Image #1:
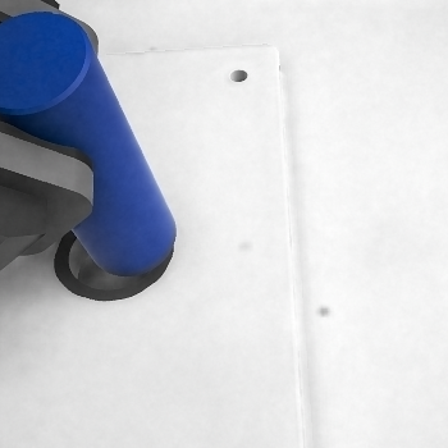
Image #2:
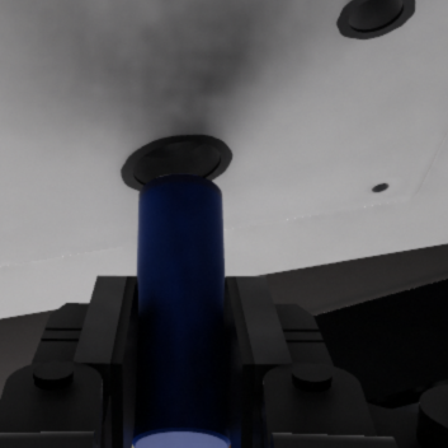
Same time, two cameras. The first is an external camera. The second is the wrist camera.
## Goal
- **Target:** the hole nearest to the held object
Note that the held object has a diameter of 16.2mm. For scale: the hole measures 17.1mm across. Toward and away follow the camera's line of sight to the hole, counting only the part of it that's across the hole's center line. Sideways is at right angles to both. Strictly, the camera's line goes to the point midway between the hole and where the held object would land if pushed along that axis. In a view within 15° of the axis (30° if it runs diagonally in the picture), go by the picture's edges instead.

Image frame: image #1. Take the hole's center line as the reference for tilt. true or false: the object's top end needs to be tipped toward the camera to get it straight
false
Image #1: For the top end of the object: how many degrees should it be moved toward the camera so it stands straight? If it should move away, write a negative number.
-9°
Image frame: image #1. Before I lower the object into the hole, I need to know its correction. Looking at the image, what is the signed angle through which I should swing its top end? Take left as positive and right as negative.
-7°
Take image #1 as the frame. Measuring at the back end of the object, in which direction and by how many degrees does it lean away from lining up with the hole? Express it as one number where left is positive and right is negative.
+7°
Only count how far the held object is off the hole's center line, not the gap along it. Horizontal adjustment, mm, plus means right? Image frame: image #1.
-4 mm
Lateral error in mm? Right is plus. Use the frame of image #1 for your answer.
4 mm
